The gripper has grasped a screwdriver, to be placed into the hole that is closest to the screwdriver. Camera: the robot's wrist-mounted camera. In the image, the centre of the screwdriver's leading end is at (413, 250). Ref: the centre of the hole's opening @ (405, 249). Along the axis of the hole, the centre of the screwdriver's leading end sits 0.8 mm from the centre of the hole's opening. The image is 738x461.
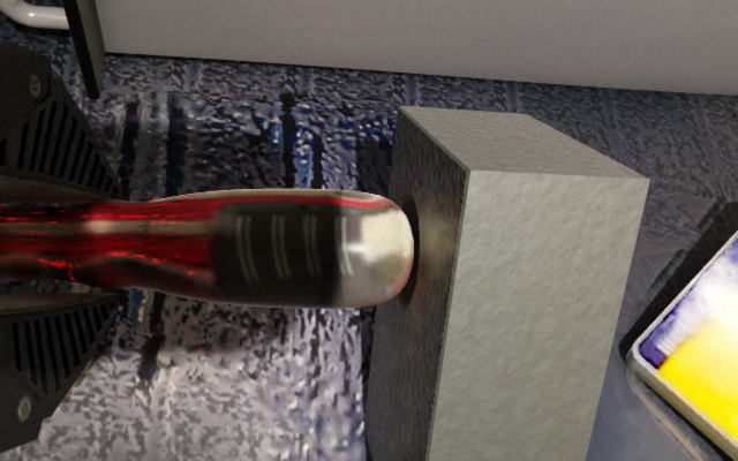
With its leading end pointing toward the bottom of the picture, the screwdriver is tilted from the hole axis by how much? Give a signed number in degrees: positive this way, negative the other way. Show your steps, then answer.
Leading end at (413, 250)
50 mm back along its center line: (228, 247)
If it were straight, that would be at (222, 245)
The difference has a component of 2.6 px toward the bottom of the picture
At about 3.82 px/mm, that's 2.6 / 3.82 = 0.7 mm
Its back end leans asin(0.7 / 50) = 1° that way, so its leading end points toward the top of the picture
Answer: -1
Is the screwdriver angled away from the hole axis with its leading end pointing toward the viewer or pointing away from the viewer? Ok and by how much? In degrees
13 degrees toward
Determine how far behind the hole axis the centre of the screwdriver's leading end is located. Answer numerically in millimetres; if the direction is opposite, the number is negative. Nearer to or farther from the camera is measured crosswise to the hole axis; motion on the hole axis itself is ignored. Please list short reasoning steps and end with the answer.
Leading end at (413, 250), hole at (405, 249)
Gap along the axis ≈ 0.8 mm
Pushed straight in, it lands at (416, 250)
Its miss has a component of 11.5 px toward the viewer
Scale that way ≈ 0.87 px/mm
Offset = 11.5 / 0.87 = 13.2 mm
Answer: -13.2
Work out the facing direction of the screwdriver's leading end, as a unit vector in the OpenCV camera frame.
[1.00, 0.02, -0.04]
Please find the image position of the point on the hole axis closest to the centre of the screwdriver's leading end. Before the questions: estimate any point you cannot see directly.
(402, 249)
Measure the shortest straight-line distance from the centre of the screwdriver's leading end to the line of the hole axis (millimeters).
13.2
